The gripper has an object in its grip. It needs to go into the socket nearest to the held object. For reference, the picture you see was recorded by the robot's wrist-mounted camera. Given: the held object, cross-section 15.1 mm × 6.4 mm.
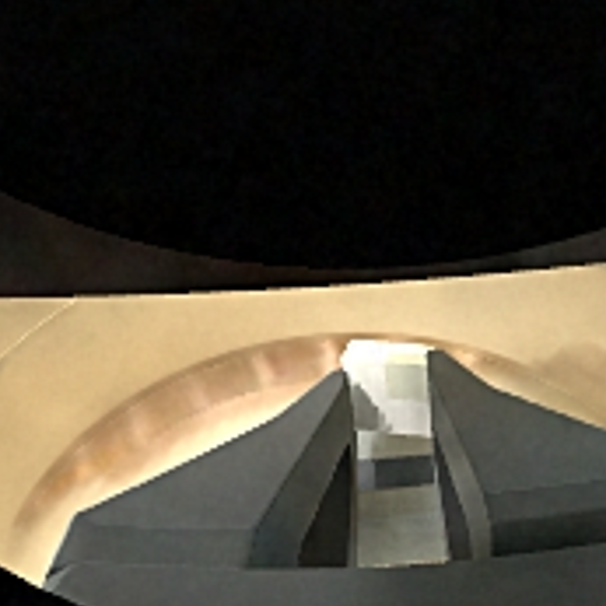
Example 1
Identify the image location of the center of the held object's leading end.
(395, 422)
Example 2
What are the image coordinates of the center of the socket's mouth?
(397, 472)
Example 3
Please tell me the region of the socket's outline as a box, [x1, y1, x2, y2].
[349, 453, 447, 491]
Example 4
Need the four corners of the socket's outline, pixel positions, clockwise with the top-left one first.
(350, 461), (442, 453), (447, 482), (349, 491)
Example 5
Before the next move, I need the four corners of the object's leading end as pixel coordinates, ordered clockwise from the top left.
(360, 408), (440, 416), (432, 436), (350, 428)
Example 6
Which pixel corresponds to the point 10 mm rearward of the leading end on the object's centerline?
(391, 377)
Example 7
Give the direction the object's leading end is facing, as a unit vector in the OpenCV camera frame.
[0.07, 0.96, 0.26]
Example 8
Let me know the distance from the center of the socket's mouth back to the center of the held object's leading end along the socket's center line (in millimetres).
17.5
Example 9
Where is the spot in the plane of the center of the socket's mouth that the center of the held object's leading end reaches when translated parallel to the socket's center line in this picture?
(403, 496)
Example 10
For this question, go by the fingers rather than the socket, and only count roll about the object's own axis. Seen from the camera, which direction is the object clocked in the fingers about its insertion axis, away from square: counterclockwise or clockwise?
clockwise
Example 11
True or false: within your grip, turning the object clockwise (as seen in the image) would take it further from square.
True
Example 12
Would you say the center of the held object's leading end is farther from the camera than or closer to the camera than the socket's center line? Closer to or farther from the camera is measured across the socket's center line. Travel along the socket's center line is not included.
closer
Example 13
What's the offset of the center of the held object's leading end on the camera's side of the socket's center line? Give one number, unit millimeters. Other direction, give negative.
8.2
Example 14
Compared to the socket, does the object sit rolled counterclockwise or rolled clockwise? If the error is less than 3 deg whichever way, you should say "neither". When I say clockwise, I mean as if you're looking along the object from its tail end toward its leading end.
clockwise
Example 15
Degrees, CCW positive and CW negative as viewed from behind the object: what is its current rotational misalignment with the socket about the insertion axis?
-18°
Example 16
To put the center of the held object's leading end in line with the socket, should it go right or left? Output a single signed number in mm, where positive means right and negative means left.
-0.6
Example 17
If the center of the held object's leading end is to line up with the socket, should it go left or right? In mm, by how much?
0.6 mm left
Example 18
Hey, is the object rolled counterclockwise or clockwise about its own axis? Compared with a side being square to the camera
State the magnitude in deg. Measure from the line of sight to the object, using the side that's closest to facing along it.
18 deg clockwise
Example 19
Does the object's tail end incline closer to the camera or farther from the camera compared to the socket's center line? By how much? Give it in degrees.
3 deg closer
